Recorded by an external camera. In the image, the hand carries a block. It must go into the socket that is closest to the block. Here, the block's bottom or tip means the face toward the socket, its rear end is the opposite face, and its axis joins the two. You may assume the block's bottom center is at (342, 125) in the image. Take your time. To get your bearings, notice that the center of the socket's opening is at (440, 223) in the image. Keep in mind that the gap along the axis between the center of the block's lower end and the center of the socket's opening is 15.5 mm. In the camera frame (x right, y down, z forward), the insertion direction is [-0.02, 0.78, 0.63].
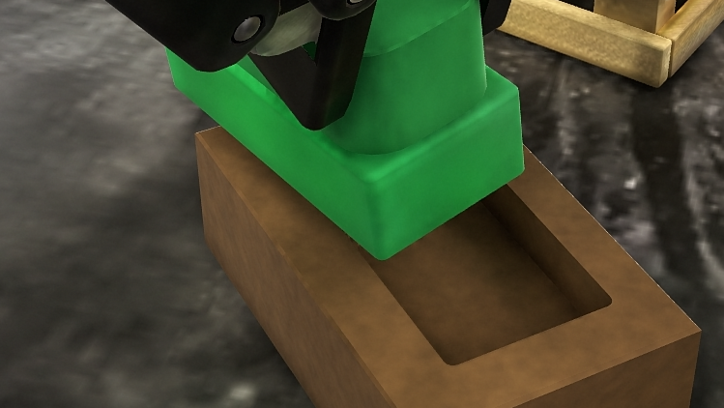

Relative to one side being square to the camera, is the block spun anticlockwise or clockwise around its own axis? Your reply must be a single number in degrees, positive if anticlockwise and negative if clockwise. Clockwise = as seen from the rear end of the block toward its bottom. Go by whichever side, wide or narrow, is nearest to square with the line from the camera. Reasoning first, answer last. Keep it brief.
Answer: Across its bottom, its midline runs from (269, 168) to (412, 84)
Square to the camera, that would run from (253, 140) to (430, 111)
So it's rolled about 30° anticlockwise
So: 30
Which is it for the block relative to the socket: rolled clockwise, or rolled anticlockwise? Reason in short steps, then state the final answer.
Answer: Across its bottom, its midline runs from (269, 168) to (412, 84)
Matched to the socket, that would run from (261, 160) to (420, 92)
So it's rolled about 10° anticlockwise
So: Anticlockwise
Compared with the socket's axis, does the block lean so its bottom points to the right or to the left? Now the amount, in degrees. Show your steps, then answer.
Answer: Bottom at (342, 125)
10 mm back along its center line: (335, 82)
If it were straight, that would be at (341, 79)
The difference has a component of 6.0 px to the left
At about 5.83 px/mm, that's 6.0 / 5.83 = 1.0 mm
Its rear end leans asin(1.0 / 10) = 6° that way, so its bottom points to the right
So: 6° right
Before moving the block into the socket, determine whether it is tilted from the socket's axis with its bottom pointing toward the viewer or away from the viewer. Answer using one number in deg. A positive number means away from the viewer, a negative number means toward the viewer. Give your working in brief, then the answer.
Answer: If it were straight, the block would be seen about 53° from end-on
It's seen about 49° from end-on
Its rear end leans 53 - 49 = 4° toward the viewer, so its bottom points away from the viewer
So: 4
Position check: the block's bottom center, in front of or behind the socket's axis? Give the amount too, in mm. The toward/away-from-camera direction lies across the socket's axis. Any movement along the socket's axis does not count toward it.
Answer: 8.4 mm behind
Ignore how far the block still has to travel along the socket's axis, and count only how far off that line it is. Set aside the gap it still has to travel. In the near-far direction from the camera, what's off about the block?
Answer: It's too far from the camera.
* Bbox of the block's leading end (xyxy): [171, 9, 528, 264]
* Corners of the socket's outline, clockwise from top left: (281, 151), (433, 103), (616, 303), (448, 368)
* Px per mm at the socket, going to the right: 5.6
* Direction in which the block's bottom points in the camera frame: [0.08, 0.73, 0.68]
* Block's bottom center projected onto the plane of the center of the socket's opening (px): (344, 193)
